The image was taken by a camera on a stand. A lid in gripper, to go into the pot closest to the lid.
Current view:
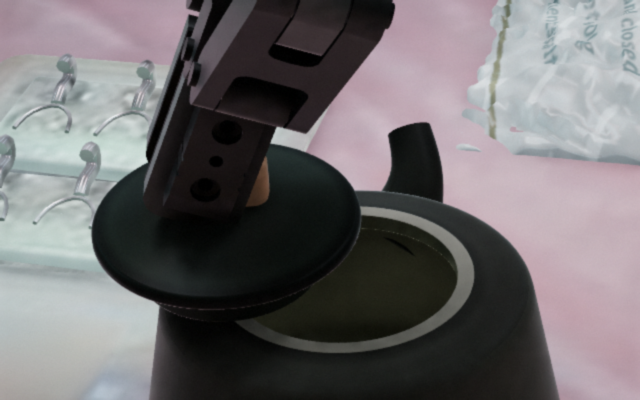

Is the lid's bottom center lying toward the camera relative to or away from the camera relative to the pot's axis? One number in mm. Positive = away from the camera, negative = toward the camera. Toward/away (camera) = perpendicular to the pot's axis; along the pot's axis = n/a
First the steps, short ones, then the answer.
Bottom at [230, 264], pot at [345, 275]
Gap along the axis ≈ 3.1 mm
Pushed straight in, it lands at [231, 275]
Its miss has a component of 8.9 px away from the camera
Scale that way ≈ 2.5 px/mm
Offset = 8.9 / 2.5 = 3.6 mm
=> +3.6
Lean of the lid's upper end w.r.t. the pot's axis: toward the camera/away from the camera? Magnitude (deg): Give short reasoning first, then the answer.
If it were straight, the lid would be seen about 56° from end-on
It's seen about 53° from end-on
Its upper end leans 56 - 53 = 3° toward the camera, so its bottom points away from the camera
=> Toward, 3 deg
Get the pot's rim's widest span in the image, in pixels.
225 px
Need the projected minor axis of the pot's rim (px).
127 px
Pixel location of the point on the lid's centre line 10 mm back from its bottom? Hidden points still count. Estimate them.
[226, 228]
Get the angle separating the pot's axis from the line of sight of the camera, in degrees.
56 deg
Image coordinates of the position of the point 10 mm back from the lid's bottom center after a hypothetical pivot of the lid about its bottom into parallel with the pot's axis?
[227, 227]
